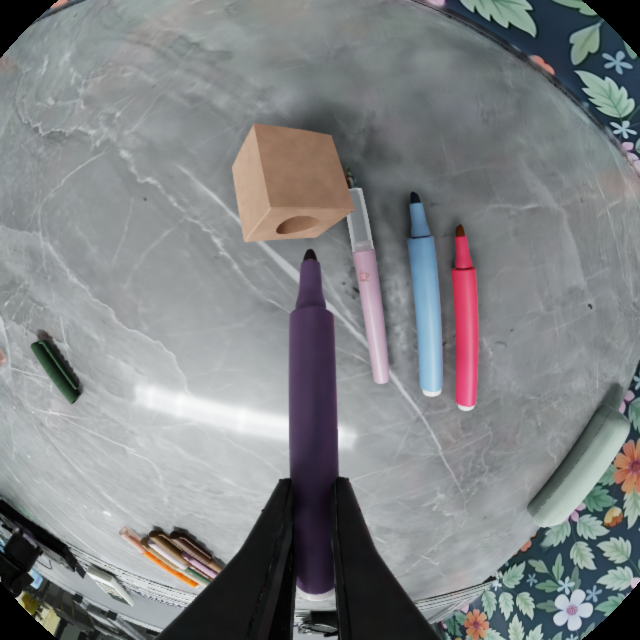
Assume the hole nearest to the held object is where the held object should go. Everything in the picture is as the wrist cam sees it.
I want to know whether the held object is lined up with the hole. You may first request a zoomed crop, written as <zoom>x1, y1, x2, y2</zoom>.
<zoom>160, 140, 400, 380</zoom>
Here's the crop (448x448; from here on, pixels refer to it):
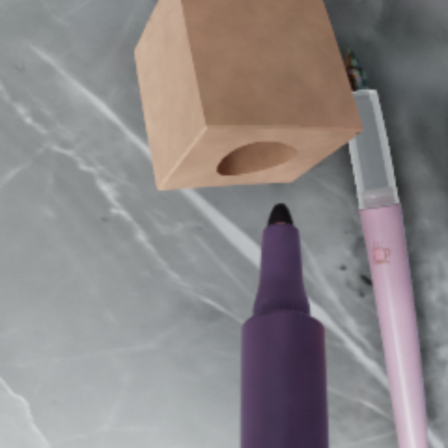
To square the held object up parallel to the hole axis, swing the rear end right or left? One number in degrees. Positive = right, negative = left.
+11
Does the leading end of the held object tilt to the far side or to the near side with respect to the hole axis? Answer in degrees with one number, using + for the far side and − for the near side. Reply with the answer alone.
+18
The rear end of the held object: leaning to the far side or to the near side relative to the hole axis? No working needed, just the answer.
near side
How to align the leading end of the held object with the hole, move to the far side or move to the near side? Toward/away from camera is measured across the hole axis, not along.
far side
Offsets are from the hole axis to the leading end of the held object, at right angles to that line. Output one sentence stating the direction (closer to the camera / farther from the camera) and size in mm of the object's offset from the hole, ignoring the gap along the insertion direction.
The object is 3 mm closer to the camera.
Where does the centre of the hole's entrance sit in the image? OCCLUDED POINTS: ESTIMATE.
(256, 159)
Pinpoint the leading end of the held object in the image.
(281, 202)
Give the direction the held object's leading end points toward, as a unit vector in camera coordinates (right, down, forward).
[-0.02, -0.95, 0.32]
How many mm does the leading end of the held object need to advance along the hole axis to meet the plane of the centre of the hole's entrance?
11 mm
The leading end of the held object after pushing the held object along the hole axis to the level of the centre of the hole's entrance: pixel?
(268, 151)
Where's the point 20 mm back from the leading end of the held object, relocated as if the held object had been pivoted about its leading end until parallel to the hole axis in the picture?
(303, 298)
